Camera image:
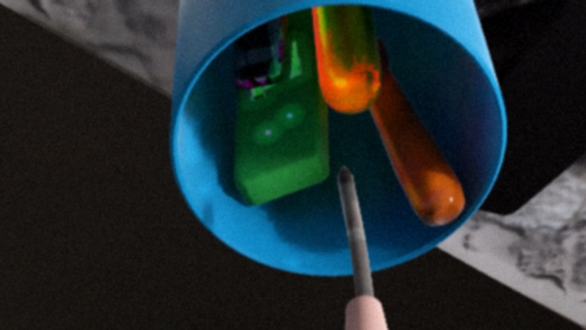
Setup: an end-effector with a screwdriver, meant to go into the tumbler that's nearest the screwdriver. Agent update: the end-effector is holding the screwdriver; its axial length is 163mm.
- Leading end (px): [343, 168]
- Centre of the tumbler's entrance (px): [338, 150]
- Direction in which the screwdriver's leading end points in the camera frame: [-0.05, -0.71, 0.71]
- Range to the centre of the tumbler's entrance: 33.3 cm
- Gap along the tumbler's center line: 2.0 mm
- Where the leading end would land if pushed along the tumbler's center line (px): [343, 163]
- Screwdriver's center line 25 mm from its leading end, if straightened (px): [350, 232]
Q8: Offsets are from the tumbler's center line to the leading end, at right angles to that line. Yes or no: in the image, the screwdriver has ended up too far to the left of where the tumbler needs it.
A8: No
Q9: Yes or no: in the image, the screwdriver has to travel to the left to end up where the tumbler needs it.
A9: Yes
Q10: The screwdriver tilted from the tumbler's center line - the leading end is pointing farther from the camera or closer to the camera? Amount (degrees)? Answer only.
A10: 1° farther
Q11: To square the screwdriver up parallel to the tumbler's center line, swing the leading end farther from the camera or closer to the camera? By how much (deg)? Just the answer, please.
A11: 1° closer
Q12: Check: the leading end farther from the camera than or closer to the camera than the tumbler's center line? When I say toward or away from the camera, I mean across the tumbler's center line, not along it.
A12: Farther
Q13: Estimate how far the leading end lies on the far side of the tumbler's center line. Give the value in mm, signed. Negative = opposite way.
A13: 4.0
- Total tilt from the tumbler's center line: 1°
